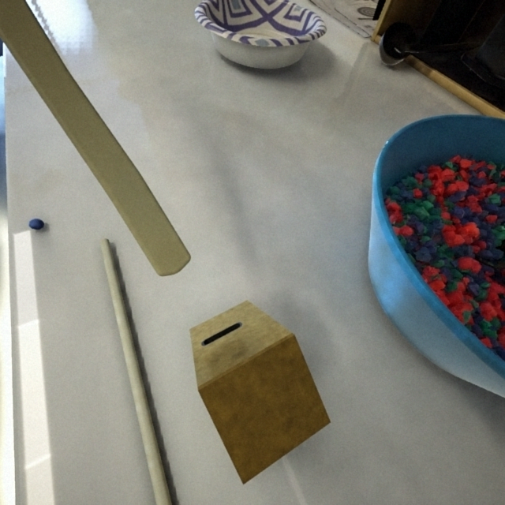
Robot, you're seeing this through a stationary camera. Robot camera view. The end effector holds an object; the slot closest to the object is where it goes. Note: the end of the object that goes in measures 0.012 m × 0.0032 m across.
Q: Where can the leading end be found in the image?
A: [178, 272]
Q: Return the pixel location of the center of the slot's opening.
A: [222, 333]
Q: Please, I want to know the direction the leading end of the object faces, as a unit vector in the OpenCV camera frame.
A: [0.41, 0.87, 0.30]
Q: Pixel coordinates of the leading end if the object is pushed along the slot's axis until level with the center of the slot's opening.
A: [210, 340]
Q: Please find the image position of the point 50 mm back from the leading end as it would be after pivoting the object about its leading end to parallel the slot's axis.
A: [109, 121]
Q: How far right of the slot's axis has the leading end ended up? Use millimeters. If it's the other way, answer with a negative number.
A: -4.5
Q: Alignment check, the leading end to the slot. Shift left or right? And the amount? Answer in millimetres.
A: right, 4.5 mm
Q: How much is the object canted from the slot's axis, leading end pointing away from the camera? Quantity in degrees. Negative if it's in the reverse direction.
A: 9
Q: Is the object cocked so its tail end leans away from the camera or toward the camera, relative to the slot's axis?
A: toward
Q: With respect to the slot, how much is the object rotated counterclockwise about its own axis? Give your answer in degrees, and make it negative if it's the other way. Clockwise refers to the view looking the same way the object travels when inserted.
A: 8
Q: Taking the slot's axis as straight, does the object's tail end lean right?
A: no
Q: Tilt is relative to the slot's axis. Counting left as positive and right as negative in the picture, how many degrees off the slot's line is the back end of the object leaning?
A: 5°
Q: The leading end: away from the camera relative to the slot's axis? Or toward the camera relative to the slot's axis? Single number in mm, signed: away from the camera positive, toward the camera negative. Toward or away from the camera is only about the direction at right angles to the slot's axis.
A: 0.0
